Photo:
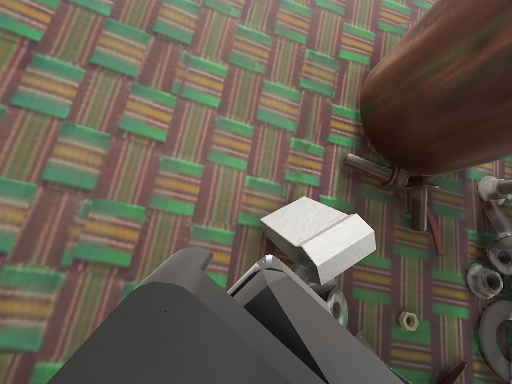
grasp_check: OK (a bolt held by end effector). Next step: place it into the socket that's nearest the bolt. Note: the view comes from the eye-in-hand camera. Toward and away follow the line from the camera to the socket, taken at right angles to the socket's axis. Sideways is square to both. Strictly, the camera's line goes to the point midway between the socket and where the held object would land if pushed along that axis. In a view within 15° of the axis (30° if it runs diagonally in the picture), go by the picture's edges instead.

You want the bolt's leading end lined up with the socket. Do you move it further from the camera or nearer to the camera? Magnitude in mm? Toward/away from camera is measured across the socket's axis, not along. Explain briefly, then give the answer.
Leading end at (302, 268), socket at (306, 264)
Gap along the axis ≈ 2.2 mm
Pushed straight in, it lands at (306, 266)
Its miss has a component of 1.0 px further from the camera
Scale that way ≈ 0.62 px/mm
Offset = 1.0 / 0.62 = 1.6 mm
Final answer: nearer, 1.6 mm
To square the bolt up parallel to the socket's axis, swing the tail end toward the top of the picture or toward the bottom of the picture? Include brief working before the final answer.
Leading end at (302, 268)
10 mm back along its center line: (292, 284)
If it were straight, that would be at (287, 278)
The difference has a component of 7.5 px toward the bottom of the picture
At about 2.07 px/mm, that's 7.5 / 2.07 = 3.6 mm
Its tail end leans asin(3.6 / 10) = 21° that way, so its leading end points toward the top of the picture
Final answer: up
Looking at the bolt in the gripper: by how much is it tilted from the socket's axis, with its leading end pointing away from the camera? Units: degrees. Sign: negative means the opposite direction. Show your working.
Leading end at (302, 268)
10 mm back along its center line: (292, 284)
If it were straight, that would be at (287, 278)
The difference has a component of 0.2 px nearer to the camera
At about 0.5 px/mm, that's 0.2 / 0.5 = 0.4 mm
Its tail end leans asin(0.4 / 10) = 2° that way, so its leading end points further from the camera
Final answer: 2
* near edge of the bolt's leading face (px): (305, 266)
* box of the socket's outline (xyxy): [298, 252, 314, 277]
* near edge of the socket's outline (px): (310, 262)
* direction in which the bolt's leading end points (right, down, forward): [0.61, -0.66, 0.43]
